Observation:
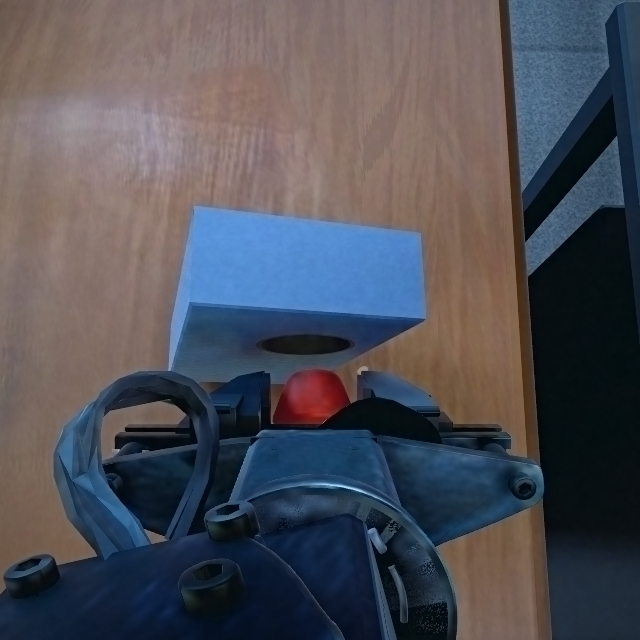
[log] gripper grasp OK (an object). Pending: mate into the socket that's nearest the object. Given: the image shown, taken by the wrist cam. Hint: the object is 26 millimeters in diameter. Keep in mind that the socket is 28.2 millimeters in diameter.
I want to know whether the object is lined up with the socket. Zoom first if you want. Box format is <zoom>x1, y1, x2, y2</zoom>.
<zoom>220, 290, 420, 490</zoom>
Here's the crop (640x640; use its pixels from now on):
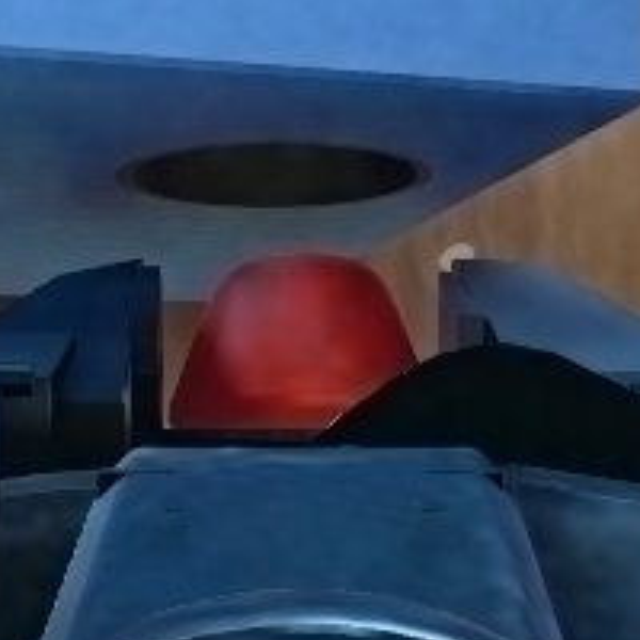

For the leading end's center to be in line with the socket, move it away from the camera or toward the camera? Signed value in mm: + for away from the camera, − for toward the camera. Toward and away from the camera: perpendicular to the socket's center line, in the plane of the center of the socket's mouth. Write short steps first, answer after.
Leading end at (301, 261), socket at (273, 178)
Gap along the axis ≈ 6.9 mm
Pushed straight in, it lands at (300, 194)
Its miss has a component of 16.3 px away from the camera
Scale that way ≈ 2.11 px/mm
Offset = 16.3 / 2.11 = 7.7 mm
Final answer: -7.7

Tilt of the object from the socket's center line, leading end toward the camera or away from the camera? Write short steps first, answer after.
If it were straight, the object would be seen about 80° from end-on
It's seen about 75° from end-on
Its tail end leans 80 - 75 = 5° toward the camera, so its leading end points away from the camera
Final answer: Away

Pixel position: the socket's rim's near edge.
(272, 144)

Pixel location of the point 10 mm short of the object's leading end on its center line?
(301, 360)

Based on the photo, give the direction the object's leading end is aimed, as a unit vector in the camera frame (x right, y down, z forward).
[-0.01, -0.94, 0.34]

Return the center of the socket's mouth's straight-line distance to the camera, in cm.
17.4 cm
